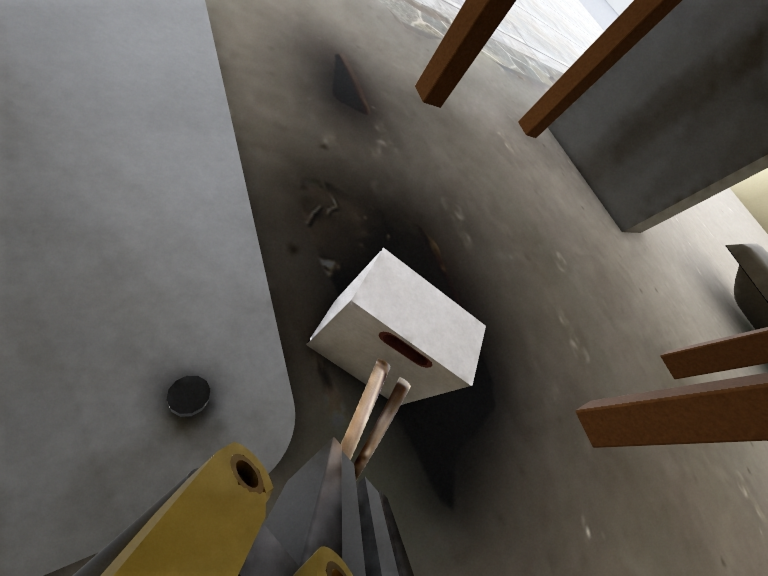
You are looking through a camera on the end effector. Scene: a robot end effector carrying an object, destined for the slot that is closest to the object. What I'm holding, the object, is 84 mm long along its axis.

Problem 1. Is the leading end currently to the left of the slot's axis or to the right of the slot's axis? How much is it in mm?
1 mm left

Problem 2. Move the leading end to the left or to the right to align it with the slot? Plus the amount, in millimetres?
1 mm right

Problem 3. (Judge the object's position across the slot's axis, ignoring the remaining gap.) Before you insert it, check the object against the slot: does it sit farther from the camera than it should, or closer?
Farther

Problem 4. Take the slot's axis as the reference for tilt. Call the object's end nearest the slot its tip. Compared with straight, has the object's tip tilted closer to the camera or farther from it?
Farther from the camera.

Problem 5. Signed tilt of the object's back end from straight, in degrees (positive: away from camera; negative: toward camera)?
-9°
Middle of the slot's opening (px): (405, 350)
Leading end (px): (394, 371)
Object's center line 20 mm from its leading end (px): (378, 405)
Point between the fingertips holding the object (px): (338, 494)
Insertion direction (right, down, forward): [0.37, -0.69, 0.62]
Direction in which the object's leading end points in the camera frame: [0.39, -0.57, 0.72]
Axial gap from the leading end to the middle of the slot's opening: 12 mm
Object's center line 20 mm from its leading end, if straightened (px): (379, 408)
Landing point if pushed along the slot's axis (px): (403, 351)
